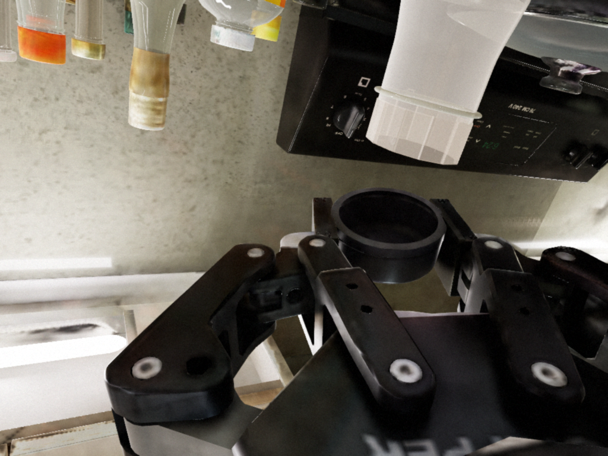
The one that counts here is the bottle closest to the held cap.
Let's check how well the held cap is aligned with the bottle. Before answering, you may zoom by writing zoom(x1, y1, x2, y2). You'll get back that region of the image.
zoom(300, 90, 510, 300)
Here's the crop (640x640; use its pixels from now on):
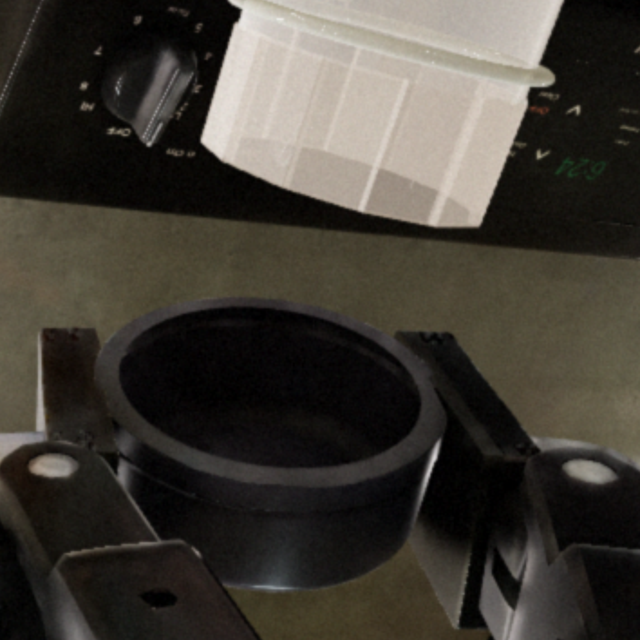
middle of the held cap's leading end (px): (268, 379)
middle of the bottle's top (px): (340, 177)
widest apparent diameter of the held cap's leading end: 357 px
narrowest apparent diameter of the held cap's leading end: 185 px
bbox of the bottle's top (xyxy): [202, 133, 482, 227]
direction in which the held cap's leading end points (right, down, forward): [0.01, -0.82, -0.57]
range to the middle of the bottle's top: 16.5 cm
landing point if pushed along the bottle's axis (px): (328, 202)
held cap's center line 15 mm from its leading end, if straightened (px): (231, 489)
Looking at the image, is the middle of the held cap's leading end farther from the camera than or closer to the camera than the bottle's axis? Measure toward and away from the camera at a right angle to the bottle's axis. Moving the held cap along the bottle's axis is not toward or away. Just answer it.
closer
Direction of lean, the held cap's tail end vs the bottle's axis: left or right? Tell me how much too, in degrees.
right, 8.7°
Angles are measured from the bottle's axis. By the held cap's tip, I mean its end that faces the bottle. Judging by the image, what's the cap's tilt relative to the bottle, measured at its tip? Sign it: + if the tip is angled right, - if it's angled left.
-8.7°
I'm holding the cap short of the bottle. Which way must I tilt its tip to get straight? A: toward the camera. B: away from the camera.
B
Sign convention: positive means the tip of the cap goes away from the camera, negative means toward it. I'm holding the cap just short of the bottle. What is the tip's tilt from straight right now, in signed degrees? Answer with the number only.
-13.6
